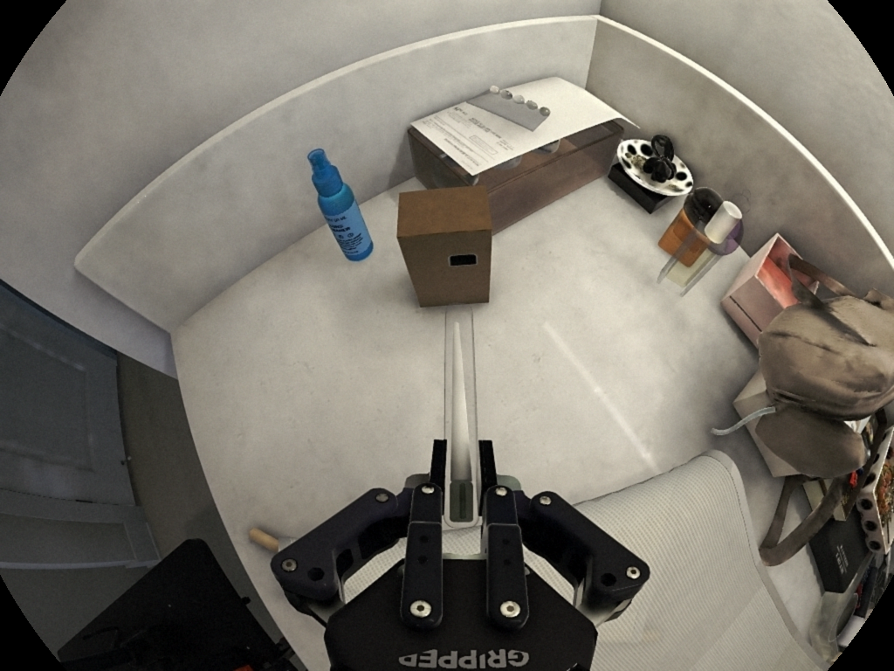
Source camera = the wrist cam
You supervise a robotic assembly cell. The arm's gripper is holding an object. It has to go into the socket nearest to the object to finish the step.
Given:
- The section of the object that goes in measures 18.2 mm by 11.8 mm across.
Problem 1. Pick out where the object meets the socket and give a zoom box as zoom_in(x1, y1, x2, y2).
zoom_in(360, 200, 570, 410)
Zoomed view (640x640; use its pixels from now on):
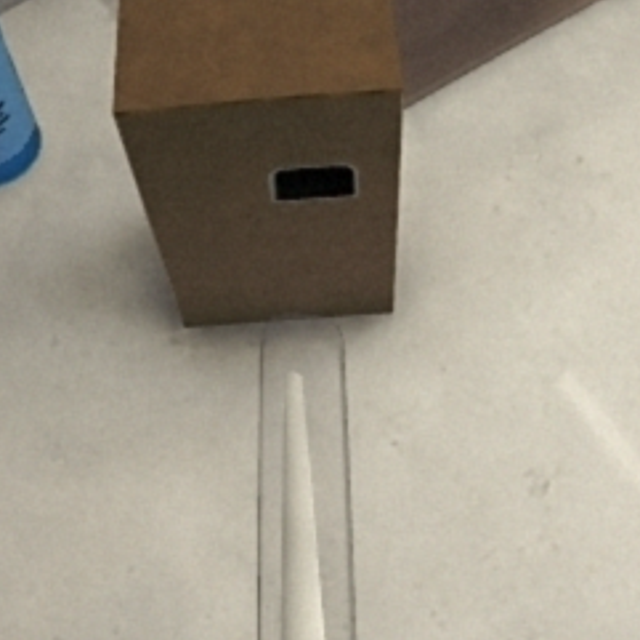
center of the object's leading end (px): (300, 324)
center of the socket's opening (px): (313, 183)
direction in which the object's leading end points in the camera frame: [0.00, -0.84, 0.55]
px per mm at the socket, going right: 4.3
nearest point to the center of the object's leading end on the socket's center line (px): (323, 306)
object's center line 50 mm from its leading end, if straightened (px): (313, 542)
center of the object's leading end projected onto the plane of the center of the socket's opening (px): (293, 203)
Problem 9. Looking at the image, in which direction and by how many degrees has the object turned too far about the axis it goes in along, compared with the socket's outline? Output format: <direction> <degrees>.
clockwise 9.5
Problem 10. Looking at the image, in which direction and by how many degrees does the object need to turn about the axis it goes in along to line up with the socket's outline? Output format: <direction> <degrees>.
counterclockwise 9.5
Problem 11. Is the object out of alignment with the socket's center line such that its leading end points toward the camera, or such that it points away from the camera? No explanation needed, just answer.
away
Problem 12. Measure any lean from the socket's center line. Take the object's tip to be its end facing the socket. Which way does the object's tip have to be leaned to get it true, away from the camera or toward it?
Toward
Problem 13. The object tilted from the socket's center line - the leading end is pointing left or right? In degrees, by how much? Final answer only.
right, 1.5°
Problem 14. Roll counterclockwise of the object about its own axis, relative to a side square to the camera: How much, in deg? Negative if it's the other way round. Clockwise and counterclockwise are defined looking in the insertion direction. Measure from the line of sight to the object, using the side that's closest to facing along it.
-6.9
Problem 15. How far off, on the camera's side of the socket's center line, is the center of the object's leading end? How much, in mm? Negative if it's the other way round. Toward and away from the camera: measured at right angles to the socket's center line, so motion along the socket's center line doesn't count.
-8.0
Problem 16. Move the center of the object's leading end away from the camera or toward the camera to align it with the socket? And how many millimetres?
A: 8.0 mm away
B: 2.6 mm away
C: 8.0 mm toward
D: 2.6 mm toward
C
